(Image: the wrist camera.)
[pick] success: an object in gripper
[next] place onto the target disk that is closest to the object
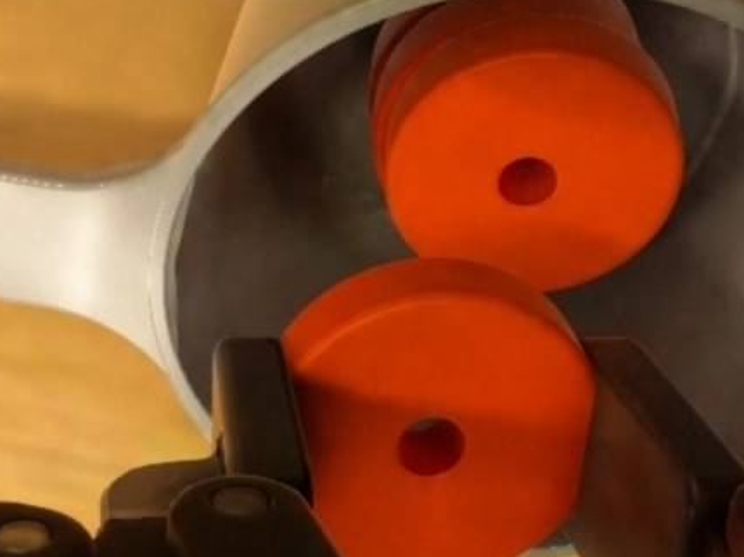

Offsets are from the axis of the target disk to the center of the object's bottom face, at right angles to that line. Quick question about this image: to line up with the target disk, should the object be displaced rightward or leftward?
It should be displaced rightward.

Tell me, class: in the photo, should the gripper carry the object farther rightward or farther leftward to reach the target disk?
It should carry it farther rightward.

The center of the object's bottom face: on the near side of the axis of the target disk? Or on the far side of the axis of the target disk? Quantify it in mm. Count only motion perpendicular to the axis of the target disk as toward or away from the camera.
3.2 mm to the far side

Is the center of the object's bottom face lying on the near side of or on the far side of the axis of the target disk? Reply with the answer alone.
far side

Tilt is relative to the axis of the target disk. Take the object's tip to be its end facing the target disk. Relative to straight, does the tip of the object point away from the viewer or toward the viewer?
away

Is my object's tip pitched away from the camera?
Yes.

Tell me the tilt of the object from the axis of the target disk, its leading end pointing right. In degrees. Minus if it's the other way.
-10.9

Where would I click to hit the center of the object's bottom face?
[418, 403]

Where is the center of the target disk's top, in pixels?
[531, 181]

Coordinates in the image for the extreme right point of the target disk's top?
[685, 173]

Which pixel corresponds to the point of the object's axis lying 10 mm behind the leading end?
[434, 449]

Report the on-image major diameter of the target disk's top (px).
302

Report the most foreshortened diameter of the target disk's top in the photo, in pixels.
240

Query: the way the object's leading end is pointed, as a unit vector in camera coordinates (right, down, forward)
[0.00, -0.52, 0.85]

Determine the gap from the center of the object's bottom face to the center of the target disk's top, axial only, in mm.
38.1

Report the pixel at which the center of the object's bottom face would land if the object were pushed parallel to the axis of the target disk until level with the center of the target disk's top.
[423, 208]

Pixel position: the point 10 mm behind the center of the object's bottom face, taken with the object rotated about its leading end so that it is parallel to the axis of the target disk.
[416, 465]
